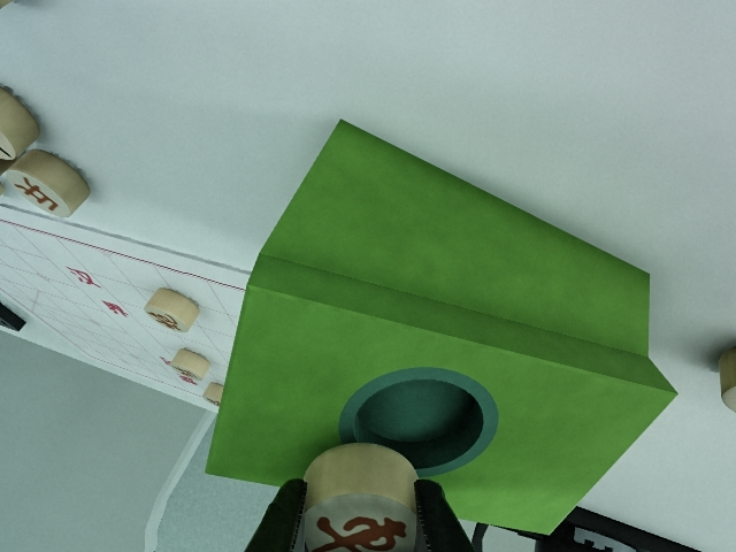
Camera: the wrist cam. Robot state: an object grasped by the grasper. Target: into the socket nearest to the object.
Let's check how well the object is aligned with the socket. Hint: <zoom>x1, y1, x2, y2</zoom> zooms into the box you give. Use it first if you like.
<zoom>150, 102, 600, 552</zoom>
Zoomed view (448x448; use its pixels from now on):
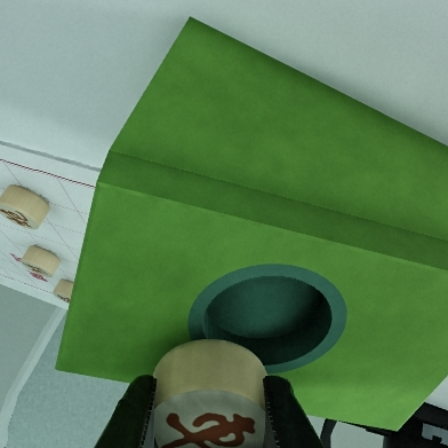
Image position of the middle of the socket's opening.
(267, 323)
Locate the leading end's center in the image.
(210, 378)
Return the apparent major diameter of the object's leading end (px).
114
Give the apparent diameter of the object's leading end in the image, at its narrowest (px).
79
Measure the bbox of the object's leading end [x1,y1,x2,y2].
[153, 336, 267, 416]
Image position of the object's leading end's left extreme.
(153, 381)
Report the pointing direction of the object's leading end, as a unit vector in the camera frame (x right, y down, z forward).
[0.01, -0.44, 0.90]
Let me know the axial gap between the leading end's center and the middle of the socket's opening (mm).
4.4
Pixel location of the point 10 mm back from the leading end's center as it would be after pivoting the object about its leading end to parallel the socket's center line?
(210, 424)
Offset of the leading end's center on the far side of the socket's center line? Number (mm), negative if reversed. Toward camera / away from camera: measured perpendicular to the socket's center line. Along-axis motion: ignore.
10.9
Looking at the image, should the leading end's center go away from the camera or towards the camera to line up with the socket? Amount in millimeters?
10.9 mm towards
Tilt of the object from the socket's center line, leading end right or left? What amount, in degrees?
1 deg right
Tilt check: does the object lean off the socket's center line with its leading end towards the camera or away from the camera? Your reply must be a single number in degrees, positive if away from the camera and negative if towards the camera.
5
